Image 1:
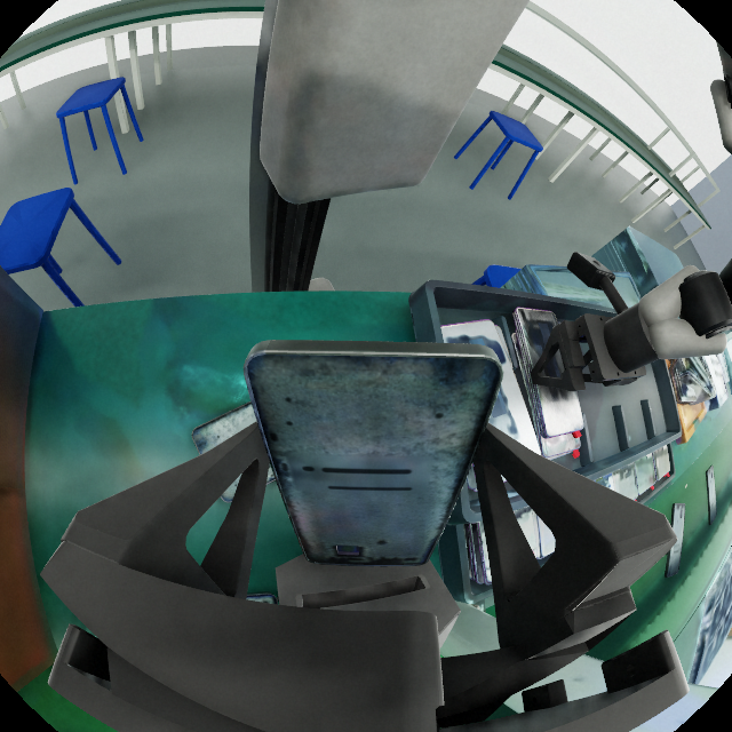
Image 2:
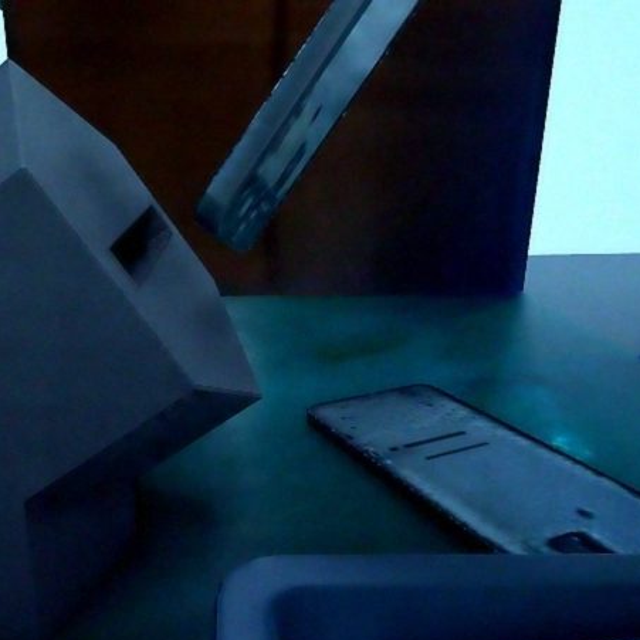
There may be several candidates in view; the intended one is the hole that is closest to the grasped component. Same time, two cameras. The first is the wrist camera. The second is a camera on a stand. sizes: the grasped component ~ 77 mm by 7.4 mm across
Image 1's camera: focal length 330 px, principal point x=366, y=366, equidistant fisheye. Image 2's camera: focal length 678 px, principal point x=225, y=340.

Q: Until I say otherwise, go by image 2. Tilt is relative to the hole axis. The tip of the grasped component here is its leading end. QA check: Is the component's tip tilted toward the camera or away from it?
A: The tip is tilted 8° toward the camera.
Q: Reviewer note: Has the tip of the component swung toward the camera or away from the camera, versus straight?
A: The tip has swung 8° toward the camera.
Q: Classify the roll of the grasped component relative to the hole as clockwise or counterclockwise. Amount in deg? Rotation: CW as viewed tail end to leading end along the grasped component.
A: 16° clockwise
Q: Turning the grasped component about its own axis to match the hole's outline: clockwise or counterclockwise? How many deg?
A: 16° counterclockwise
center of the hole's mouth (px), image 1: x=364, y=593
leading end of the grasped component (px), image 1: x=366, y=561
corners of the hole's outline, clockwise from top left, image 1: x=300, y=594, x=419, y=575, x=426, y=588, x=303, y=609
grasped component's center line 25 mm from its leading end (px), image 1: x=367, y=547
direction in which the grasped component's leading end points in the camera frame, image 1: [-0.01, 0.81, 0.59]
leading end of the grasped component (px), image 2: x=221, y=241
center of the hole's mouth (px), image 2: x=146, y=239
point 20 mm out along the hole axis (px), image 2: x=198, y=201
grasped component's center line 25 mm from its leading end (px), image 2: x=269, y=171
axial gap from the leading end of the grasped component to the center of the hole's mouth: 18.9 mm
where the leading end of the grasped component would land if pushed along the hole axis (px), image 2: x=171, y=276
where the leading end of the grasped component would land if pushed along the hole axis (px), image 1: x=364, y=578
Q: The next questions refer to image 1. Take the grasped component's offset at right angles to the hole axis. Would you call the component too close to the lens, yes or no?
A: No
